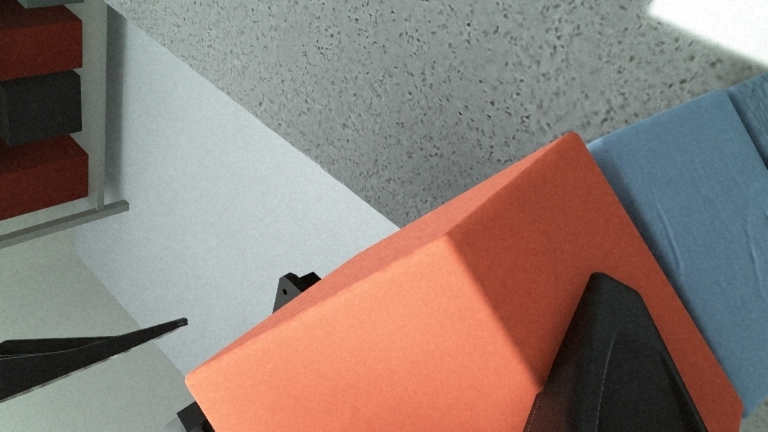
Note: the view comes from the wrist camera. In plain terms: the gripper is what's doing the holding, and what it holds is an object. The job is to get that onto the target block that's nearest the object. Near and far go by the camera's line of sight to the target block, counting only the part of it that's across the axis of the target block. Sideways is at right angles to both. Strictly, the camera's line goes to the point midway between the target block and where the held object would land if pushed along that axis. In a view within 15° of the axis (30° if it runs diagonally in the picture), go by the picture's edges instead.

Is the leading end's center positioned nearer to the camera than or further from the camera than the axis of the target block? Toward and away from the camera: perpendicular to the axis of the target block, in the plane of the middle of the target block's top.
nearer
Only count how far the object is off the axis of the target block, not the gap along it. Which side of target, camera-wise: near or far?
Near.
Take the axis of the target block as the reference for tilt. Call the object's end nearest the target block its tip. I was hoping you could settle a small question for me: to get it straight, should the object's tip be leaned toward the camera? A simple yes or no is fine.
Yes
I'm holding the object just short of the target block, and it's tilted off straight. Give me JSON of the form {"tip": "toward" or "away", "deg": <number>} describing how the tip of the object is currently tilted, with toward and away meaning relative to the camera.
{"tip": "away", "deg": 12}
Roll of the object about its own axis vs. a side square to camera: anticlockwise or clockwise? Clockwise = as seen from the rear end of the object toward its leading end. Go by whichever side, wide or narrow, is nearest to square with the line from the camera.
clockwise
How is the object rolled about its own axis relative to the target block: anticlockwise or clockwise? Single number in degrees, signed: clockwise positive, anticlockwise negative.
0
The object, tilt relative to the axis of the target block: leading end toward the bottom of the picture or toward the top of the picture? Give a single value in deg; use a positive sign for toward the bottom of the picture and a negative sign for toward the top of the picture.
-11
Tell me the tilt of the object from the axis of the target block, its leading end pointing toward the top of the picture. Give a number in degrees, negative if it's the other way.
11
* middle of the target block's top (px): [560, 314]
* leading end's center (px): [531, 322]
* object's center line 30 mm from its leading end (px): [469, 404]
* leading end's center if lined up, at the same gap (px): [519, 341]
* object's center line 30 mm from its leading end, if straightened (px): [426, 390]
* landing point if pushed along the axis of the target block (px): [571, 296]
